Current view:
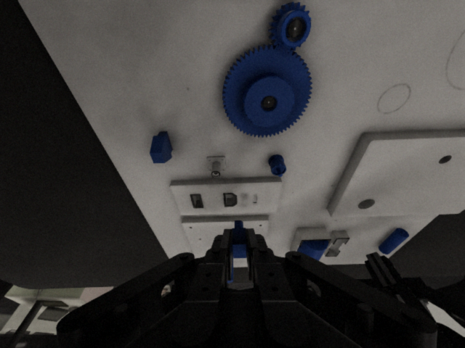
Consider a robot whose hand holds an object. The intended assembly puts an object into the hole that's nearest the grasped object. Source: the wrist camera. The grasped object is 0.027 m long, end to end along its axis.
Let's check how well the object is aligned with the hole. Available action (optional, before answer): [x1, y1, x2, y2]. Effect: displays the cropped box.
[190, 170, 300, 280]
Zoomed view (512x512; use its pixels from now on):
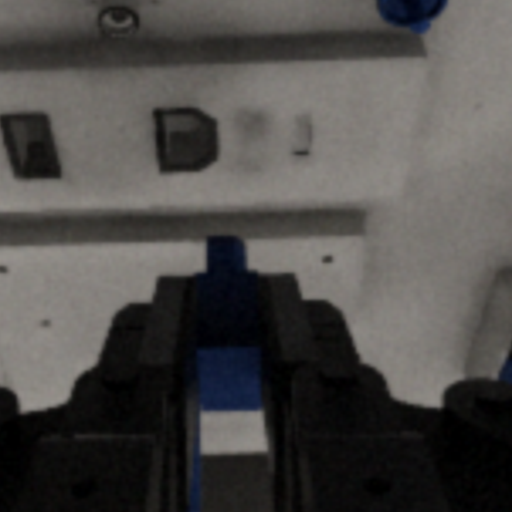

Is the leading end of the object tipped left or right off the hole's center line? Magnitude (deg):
0.9° right

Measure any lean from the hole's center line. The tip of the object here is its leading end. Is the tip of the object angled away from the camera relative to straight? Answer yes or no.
yes

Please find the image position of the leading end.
(227, 261)

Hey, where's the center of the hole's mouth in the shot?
(186, 141)

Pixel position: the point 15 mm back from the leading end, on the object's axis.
(229, 325)

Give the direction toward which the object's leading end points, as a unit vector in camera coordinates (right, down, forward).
[0.01, -0.59, 0.81]

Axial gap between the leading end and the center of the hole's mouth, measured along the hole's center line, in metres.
0.0334 m

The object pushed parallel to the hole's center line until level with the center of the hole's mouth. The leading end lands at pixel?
(222, 140)

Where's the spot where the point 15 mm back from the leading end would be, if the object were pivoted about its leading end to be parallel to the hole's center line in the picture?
(230, 328)
